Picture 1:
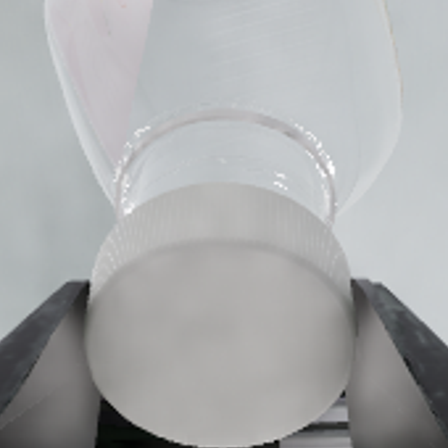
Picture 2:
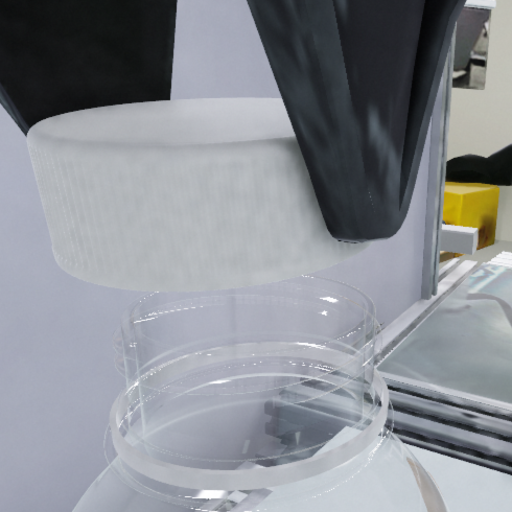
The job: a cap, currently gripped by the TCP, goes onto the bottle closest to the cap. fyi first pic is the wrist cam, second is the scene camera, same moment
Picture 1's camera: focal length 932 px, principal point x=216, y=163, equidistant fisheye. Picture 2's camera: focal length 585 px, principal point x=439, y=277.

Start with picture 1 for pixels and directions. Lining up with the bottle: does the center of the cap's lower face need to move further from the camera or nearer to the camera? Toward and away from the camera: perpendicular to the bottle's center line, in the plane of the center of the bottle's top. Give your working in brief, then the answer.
Picture 1: leading end at x=221, y=293, bottle at x=223, y=263
Picture 2: leading end at x=231, y=229, bottle at x=255, y=305
Let g be the gap along the axis, d the offset away from picture 1's camera, and s the offset to the right in picture 1
s ≈ -0.2 mm
In picture 1 it looks 5.1 mm out along the axis: 0.67 g + 0.74 d = 5.1
In picture 2 it looks 10.9 mm out along the axis: 0.94 g + 0.25 d + 0.23 s = 10.9
Solving: g = 12.9 mm, d = -4.8 mm
Final answer: Further

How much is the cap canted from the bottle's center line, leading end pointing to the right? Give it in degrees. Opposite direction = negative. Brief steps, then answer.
Leading end at x=221, y=293
10 mm back along its center line: x=220, y=332
If it were straight, that would be at x=220, y=337
The difference has a component of 0.1 px to the right
At about 6.39 px/mm, that's 0.1 / 6.39 = 0.0 mm
Its tail end leans asin(0.0 / 10) = 0° that way
Final answer: 0

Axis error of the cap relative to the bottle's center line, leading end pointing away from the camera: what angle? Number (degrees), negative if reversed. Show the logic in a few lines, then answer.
If it were straight, the cap would be seen about 44° from end-on
It's seen about 37° from end-on
Its tail end leans 44 - 37 = 7° nearer to the camera, so its leading end points further from the camera
Final answer: 7
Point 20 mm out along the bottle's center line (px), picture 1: x=221, y=344
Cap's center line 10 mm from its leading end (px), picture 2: x=221, y=159
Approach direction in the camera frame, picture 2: [-0.07, 0.95, 0.29]
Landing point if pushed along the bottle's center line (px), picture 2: x=234, y=314
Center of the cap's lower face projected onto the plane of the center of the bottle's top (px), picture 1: x=223, y=243
